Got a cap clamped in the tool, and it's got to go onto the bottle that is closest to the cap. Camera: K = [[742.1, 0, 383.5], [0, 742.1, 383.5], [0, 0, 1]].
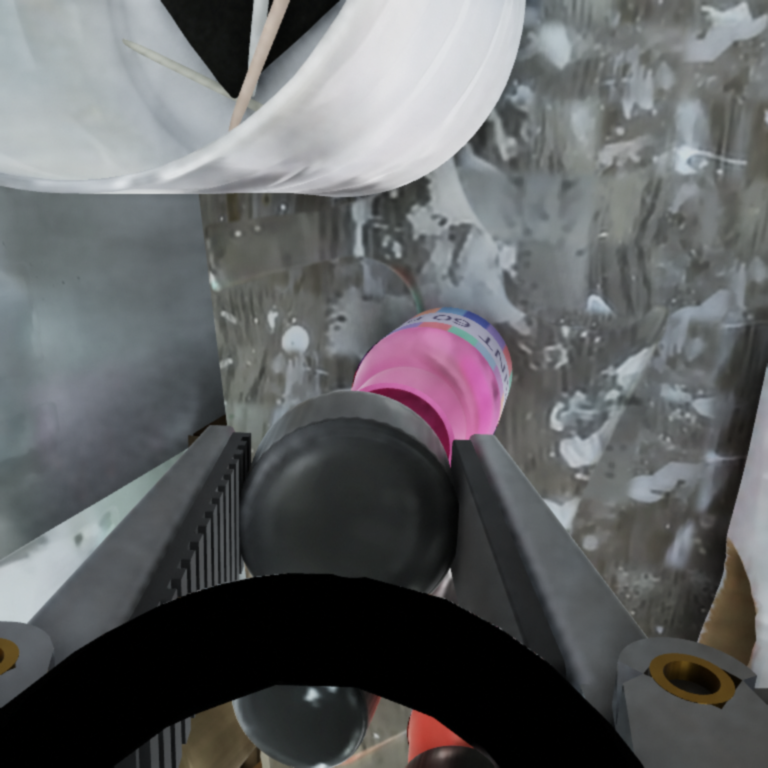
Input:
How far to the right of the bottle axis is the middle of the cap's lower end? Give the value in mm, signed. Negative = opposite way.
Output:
0.1
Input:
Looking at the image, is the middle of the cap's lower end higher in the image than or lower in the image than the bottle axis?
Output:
Higher
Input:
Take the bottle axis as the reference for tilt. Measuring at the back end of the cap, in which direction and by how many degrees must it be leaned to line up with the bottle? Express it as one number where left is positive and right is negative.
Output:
+15°
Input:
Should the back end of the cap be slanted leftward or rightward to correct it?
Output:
It should be slanted leftward.
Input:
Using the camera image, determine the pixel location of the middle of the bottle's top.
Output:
(391, 445)
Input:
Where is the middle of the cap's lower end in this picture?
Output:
(351, 487)
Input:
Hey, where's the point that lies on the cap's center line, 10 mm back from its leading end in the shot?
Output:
(349, 510)
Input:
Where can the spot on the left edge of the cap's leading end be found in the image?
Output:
(250, 488)
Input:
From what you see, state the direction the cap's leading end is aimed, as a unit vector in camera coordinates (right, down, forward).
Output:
[-0.02, -0.24, 0.97]
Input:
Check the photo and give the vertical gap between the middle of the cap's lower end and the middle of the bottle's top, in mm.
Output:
31.6 mm
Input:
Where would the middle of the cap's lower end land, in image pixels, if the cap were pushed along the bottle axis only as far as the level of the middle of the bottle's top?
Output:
(392, 435)
